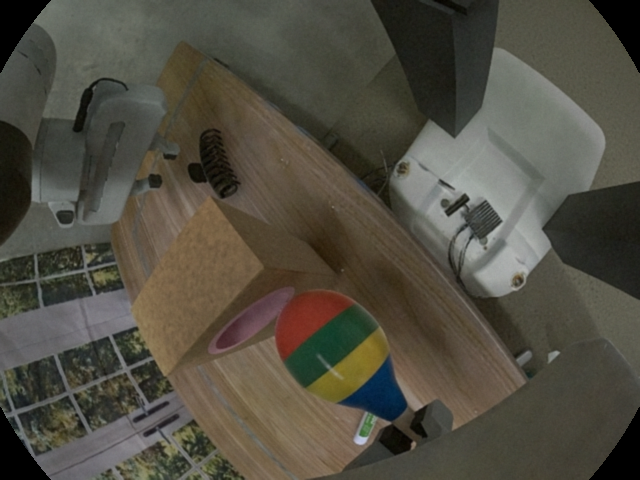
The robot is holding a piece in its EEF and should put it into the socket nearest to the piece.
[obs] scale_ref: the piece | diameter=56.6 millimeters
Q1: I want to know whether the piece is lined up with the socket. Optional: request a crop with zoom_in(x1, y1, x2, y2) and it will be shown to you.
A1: zoom_in(130, 120, 490, 480)
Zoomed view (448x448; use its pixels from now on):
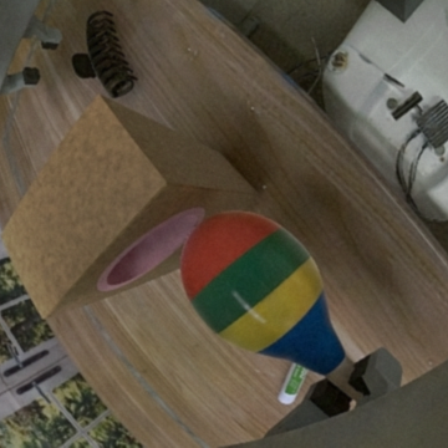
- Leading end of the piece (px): [200, 224]
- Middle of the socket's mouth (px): [153, 252]
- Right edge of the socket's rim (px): [196, 217]
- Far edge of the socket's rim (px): [163, 258]
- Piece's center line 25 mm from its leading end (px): [234, 263]
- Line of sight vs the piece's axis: 74°
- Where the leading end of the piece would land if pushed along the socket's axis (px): [189, 211]
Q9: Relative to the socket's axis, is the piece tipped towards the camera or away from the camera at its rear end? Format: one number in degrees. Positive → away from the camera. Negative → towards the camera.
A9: -4
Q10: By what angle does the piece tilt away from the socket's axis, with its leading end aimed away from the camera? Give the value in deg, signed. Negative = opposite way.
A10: +4
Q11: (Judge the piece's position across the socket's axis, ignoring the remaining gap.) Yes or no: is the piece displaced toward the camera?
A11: Yes
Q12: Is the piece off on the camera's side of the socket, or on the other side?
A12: the camera's side
